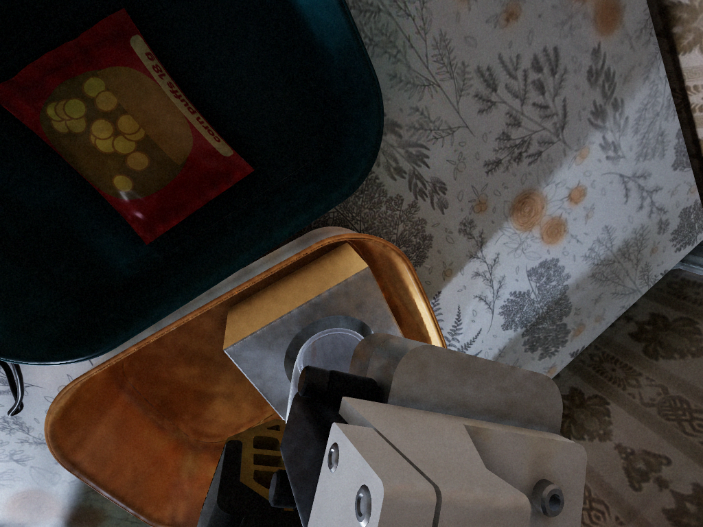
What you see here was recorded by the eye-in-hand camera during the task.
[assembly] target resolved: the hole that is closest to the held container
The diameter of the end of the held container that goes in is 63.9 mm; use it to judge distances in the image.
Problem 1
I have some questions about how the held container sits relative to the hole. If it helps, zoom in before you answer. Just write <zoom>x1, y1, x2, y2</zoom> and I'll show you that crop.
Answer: <zoom>260, 280, 420, 440</zoom>
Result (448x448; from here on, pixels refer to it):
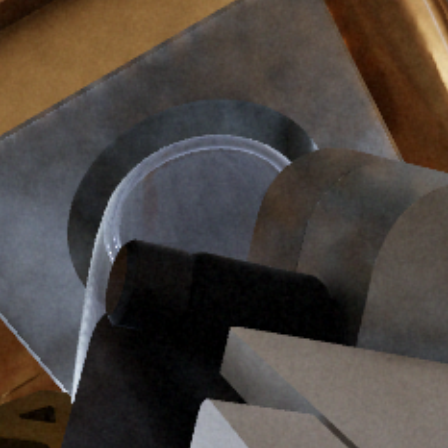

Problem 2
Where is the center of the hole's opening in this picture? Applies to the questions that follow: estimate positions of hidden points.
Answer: [203, 218]

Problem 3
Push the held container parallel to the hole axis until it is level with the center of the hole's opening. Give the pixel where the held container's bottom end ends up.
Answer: [200, 203]

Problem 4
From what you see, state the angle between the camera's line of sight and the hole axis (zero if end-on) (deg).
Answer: 38

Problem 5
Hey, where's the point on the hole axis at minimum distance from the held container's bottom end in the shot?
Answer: [208, 232]

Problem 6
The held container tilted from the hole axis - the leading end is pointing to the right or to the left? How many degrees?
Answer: 4° right

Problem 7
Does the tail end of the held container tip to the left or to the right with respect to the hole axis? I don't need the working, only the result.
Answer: Left

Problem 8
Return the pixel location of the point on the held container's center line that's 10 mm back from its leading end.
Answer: [212, 245]

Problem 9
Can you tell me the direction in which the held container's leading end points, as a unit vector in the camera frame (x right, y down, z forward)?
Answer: [-0.22, -0.41, 0.89]

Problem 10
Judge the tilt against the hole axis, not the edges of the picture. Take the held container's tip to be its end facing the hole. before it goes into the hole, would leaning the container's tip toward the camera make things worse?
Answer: yes

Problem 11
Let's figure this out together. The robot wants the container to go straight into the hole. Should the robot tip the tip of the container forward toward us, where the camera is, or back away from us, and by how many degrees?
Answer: Back away from us, 3 degrees.

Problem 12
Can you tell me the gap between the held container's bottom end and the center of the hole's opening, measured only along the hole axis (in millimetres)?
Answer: 5.8

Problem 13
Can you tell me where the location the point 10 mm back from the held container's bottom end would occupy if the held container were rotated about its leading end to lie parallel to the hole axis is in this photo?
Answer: [215, 243]

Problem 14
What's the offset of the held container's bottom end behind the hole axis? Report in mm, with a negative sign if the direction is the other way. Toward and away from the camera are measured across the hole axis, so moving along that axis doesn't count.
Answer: -4.5

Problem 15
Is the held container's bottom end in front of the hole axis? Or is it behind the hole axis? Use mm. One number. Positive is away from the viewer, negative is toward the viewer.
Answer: -4.5

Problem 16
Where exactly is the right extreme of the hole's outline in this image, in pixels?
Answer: [326, 167]

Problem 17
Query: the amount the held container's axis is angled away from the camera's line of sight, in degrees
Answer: 41

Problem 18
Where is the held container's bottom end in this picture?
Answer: [205, 217]
